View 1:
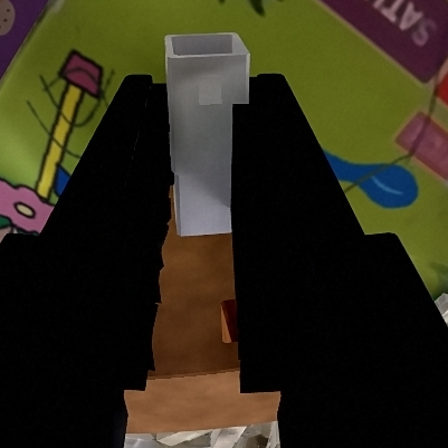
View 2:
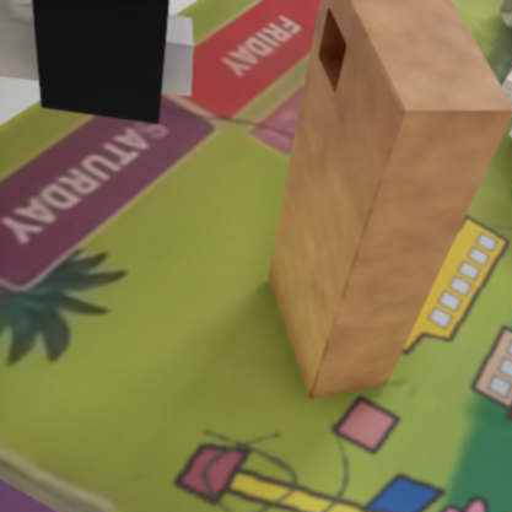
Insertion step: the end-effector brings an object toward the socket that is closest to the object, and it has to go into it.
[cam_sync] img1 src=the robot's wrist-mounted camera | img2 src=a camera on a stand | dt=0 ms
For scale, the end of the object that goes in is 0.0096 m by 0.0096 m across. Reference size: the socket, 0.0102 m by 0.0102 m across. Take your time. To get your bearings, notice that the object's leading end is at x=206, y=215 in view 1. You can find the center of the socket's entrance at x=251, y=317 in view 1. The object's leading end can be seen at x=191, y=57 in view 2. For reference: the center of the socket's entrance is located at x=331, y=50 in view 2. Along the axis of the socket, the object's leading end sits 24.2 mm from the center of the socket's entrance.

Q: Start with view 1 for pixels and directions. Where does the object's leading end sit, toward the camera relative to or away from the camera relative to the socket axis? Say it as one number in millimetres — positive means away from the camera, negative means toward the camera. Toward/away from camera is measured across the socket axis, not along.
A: 0
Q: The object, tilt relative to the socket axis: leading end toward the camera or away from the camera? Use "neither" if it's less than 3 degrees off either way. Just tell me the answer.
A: neither
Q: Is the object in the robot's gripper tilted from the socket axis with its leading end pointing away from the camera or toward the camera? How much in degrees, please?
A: Away, 1.5 degrees
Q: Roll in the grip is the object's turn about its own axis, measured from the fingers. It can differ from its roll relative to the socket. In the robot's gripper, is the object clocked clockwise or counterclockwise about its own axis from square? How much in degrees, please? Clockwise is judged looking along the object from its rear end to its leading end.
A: Counterclockwise, 6.7 degrees
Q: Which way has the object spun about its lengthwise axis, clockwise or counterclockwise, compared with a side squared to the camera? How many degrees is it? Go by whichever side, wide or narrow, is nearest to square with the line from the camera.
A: Counterclockwise, 6.2 degrees
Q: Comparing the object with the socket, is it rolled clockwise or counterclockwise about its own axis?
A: Counterclockwise
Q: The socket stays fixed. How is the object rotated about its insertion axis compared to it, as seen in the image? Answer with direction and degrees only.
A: counterclockwise 5.8 degrees
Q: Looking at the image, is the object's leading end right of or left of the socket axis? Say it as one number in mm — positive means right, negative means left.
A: -3
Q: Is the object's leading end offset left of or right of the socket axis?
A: Left
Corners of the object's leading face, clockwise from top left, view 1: x=173, y=200, x=231, y=196, x=241, y=231, x=177, y=236
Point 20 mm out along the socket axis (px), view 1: x=232, y=232
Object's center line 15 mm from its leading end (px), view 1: x=205, y=124
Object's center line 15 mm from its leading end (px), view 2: x=84, y=41
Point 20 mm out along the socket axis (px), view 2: x=213, y=47
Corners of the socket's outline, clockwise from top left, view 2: x=328, y=5, x=346, y=44, x=335, y=94, x=318, y=56
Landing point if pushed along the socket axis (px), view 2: x=337, y=61
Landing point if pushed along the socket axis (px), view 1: x=233, y=321
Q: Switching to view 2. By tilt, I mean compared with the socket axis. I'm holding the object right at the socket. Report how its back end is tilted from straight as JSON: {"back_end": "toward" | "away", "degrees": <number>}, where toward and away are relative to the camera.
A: {"back_end": "away", "degrees": 8.4}
